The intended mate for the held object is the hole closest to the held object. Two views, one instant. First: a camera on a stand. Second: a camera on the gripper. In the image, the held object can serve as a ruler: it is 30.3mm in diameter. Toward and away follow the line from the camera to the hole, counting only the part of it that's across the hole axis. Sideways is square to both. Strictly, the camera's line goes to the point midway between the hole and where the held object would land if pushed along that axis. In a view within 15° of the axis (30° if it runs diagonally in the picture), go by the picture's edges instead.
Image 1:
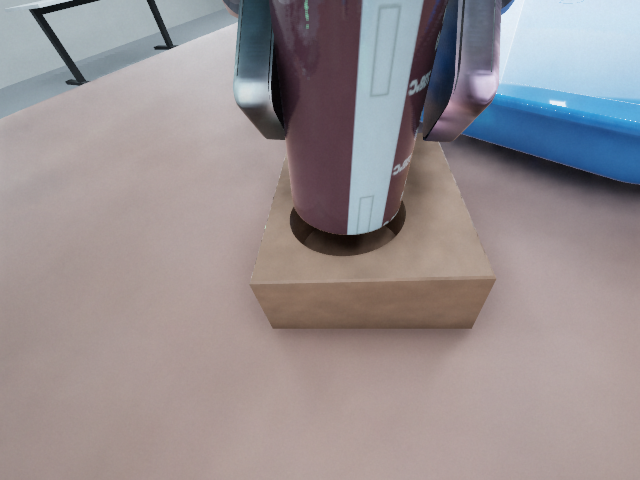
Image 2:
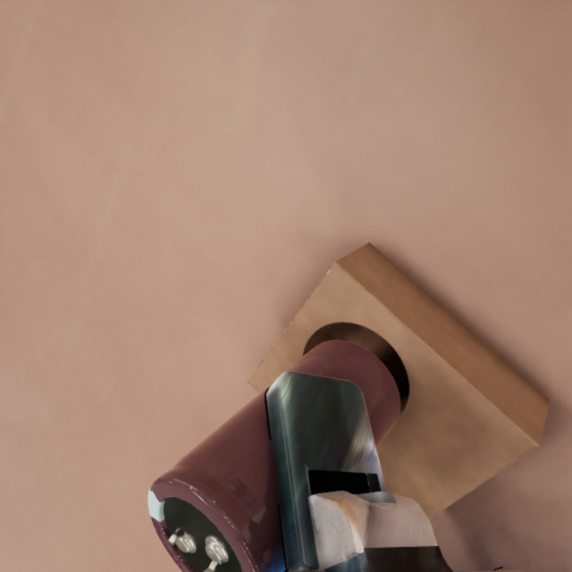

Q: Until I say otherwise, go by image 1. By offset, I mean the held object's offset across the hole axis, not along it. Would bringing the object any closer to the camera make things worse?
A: No
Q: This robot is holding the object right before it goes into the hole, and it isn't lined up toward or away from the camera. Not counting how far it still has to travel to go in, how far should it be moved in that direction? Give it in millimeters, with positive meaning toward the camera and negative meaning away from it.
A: +2 mm
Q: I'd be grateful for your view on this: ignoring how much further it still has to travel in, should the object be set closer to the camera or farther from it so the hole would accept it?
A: closer
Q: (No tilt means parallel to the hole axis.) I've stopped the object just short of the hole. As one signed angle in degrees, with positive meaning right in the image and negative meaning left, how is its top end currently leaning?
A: 6.4°
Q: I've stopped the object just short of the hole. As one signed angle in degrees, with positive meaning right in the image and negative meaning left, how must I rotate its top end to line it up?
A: -6.4°
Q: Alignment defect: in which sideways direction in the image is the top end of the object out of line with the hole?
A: Right
